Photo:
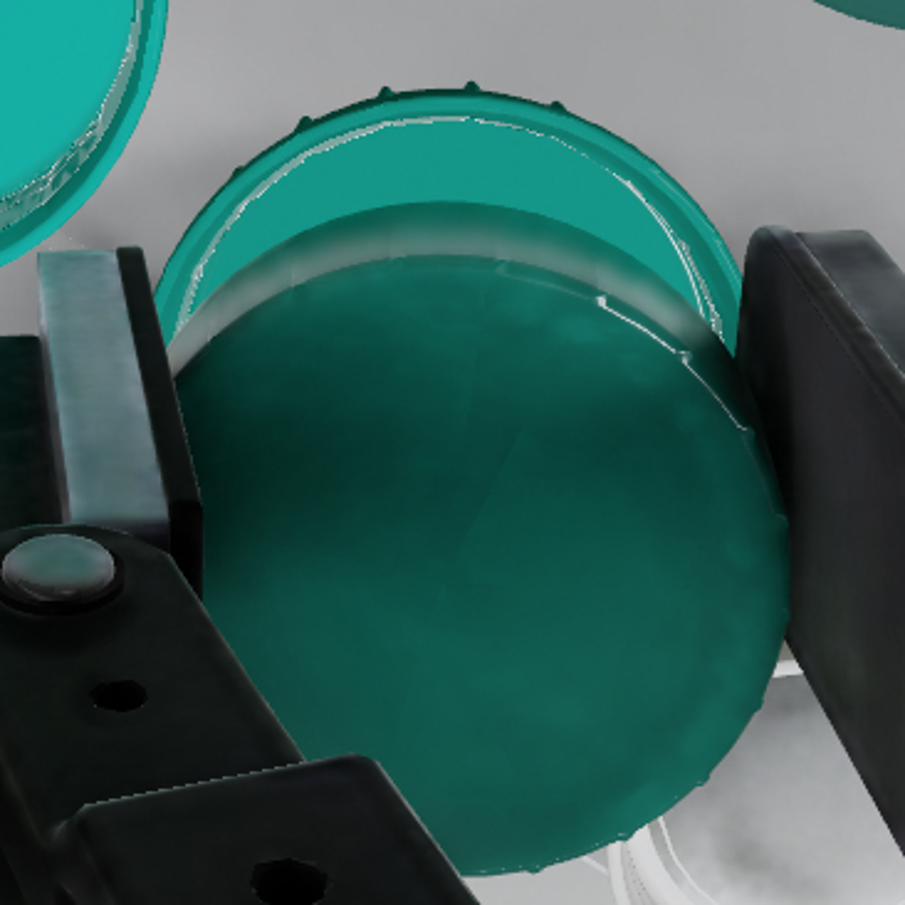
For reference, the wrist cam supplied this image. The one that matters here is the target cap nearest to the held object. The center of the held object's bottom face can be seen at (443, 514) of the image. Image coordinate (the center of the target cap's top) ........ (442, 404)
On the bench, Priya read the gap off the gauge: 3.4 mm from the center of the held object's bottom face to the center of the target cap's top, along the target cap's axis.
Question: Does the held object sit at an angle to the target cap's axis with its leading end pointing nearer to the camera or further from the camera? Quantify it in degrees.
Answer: 5° nearer
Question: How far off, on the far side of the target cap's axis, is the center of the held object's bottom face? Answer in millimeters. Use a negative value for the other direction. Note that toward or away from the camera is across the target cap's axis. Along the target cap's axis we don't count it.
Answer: 6.3
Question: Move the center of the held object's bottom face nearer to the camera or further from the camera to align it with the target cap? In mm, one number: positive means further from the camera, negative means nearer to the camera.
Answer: -6.3
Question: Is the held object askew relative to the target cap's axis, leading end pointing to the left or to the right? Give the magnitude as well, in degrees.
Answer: 0°
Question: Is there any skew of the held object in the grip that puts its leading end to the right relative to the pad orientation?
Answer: yes
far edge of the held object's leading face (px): (442, 810)
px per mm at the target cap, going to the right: 15.7
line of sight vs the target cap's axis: 15°
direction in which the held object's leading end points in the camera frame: [0.16, -0.27, 0.95]
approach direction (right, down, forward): [0.16, -0.19, 0.97]
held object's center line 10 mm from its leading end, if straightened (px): (443, 564)
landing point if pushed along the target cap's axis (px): (443, 498)
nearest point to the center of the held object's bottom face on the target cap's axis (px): (442, 419)
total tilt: 5°
